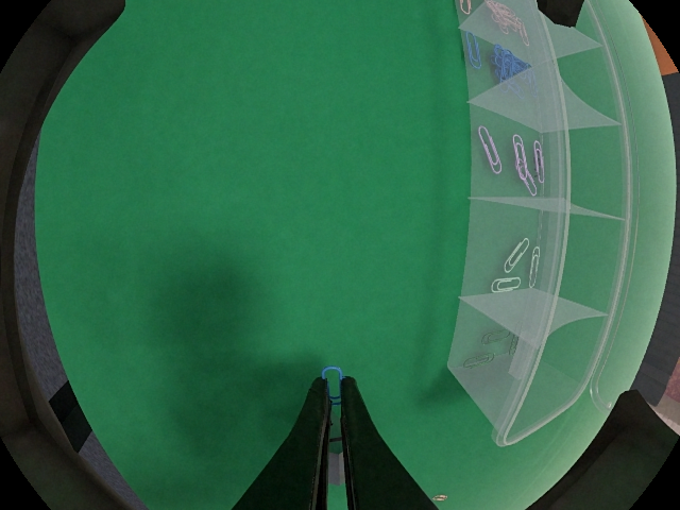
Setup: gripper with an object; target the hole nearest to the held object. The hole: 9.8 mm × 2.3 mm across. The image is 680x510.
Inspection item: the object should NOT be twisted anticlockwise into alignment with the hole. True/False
False

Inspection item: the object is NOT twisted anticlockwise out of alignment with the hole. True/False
True

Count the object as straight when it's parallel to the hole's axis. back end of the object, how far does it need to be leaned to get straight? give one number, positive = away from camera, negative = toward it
+19°

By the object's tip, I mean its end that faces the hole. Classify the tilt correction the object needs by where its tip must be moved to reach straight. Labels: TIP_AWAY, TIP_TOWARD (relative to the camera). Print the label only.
TIP_TOWARD

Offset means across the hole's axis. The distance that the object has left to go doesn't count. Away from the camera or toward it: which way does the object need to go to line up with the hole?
toward

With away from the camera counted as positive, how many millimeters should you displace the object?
-4.0 mm
